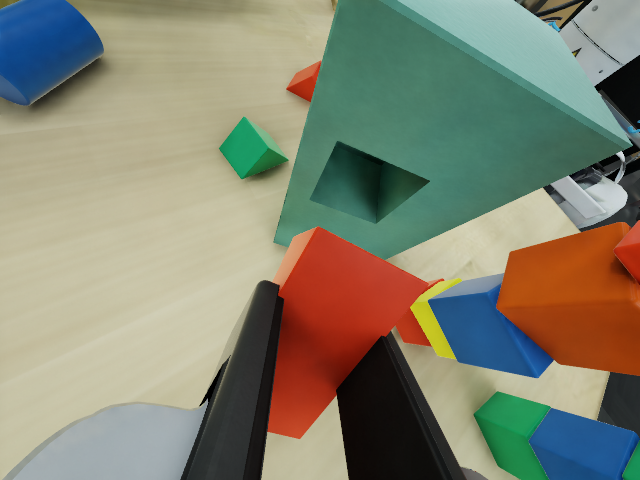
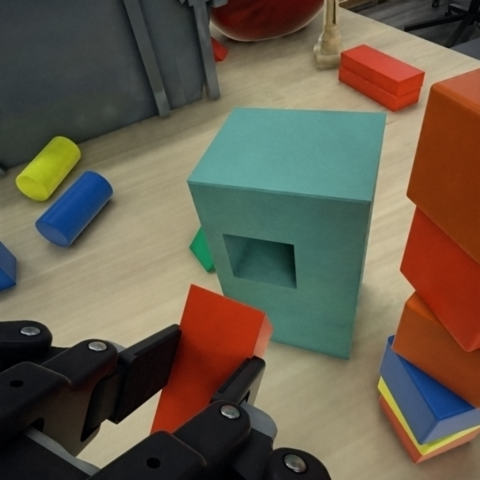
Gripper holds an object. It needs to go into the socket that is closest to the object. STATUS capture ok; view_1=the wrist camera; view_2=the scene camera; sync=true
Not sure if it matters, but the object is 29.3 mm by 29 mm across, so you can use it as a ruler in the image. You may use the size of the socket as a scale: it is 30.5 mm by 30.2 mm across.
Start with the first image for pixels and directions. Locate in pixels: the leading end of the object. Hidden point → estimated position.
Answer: [349, 255]
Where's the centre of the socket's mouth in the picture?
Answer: [361, 191]
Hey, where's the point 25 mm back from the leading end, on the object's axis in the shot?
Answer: [312, 343]
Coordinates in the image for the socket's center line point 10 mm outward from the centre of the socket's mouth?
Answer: [357, 215]
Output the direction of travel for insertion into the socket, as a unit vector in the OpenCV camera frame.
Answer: [0.20, -0.88, 0.42]
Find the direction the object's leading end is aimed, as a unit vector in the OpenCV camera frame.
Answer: [0.40, -0.90, 0.17]
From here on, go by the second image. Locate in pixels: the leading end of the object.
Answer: [234, 307]
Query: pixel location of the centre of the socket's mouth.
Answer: [260, 262]
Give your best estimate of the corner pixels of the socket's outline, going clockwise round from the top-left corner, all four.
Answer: [222, 233], [293, 244], [296, 289], [233, 276]
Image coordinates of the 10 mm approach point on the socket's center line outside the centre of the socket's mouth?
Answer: [253, 280]
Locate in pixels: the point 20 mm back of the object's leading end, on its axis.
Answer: [213, 356]
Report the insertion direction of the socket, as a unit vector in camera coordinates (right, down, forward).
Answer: [0.33, -0.73, 0.60]
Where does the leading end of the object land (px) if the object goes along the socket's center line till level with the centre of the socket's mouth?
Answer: [255, 256]
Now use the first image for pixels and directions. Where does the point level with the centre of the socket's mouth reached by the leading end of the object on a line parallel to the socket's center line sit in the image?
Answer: [360, 183]
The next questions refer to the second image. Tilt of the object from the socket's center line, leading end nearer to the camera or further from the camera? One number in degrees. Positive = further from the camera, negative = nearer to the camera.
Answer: -19
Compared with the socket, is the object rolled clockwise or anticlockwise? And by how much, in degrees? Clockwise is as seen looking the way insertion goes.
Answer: 5° clockwise
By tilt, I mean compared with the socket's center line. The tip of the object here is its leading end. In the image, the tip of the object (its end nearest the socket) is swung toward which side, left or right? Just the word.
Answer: right
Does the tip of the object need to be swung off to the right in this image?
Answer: No.
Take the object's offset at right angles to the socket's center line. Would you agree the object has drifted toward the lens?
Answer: Yes
